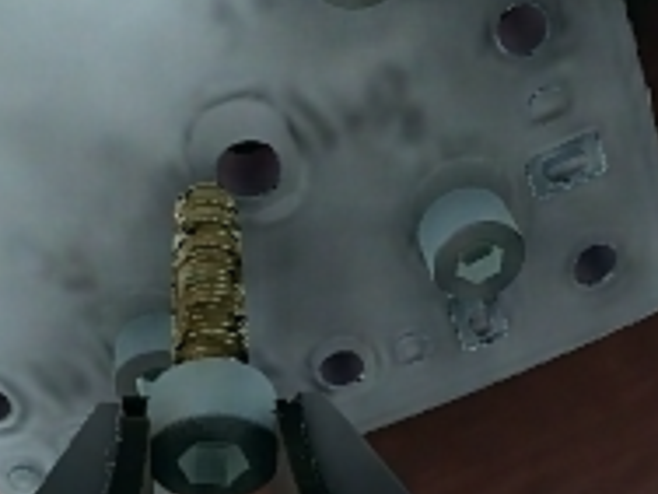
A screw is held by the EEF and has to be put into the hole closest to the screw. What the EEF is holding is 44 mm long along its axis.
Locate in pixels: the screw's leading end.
(207, 202)
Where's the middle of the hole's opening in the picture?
(248, 170)
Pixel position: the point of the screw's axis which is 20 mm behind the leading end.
(210, 302)
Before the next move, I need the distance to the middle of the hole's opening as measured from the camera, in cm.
12.6 cm
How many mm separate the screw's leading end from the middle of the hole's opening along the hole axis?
1.6 mm
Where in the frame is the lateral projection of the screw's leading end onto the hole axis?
(249, 176)
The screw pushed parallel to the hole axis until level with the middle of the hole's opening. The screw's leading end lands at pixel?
(207, 195)
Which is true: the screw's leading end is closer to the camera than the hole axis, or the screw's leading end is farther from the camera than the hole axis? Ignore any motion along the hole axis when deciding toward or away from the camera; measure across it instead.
Farther
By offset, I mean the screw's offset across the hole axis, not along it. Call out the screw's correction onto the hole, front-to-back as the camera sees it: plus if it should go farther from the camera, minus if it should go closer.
-3.1 mm
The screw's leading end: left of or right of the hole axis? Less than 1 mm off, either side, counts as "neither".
Left
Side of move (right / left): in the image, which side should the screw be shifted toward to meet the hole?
Right
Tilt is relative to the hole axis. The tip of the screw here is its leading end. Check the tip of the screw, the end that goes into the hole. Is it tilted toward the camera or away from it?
Toward the camera
